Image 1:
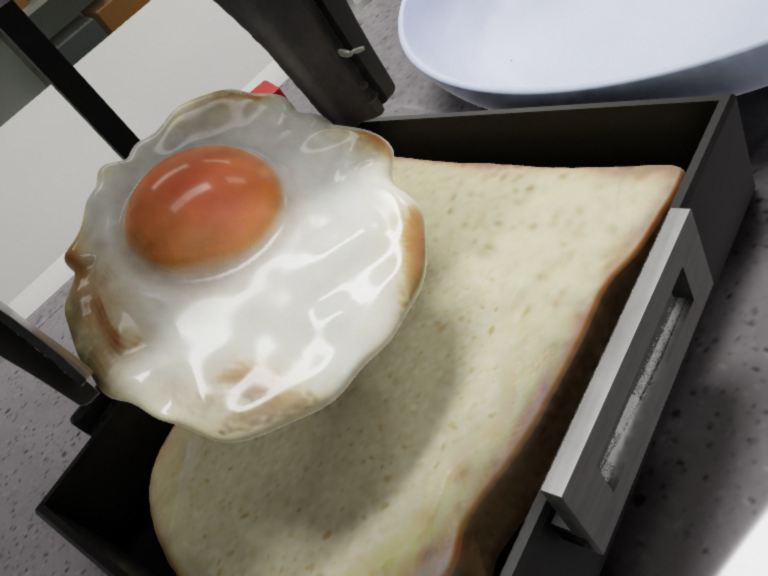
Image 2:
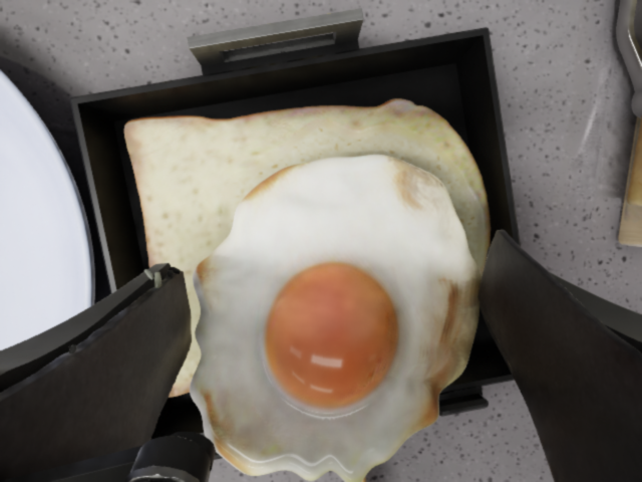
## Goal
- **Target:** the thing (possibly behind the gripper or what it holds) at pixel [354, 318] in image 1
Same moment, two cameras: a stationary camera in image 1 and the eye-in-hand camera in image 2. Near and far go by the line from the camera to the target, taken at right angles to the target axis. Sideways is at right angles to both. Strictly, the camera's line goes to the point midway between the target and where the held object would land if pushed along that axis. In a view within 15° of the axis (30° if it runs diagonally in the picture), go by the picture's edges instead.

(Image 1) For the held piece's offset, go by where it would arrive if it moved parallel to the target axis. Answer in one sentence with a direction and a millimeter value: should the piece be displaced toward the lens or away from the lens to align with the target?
It should be displaced 16 mm toward the lens.
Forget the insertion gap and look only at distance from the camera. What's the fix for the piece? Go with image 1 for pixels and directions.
Move it toward the camera.
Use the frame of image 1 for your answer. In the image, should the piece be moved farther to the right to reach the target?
Yes
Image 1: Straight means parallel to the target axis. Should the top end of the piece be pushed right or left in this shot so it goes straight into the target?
Left.
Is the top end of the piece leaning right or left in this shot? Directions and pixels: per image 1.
Right.
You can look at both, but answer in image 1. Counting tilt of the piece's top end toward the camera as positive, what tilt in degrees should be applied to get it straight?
-16°
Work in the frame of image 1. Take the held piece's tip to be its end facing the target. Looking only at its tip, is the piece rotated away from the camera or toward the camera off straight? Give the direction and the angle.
Away from the camera, 16°
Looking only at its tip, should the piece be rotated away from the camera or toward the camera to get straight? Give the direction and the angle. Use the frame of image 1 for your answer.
Toward the camera, 16°
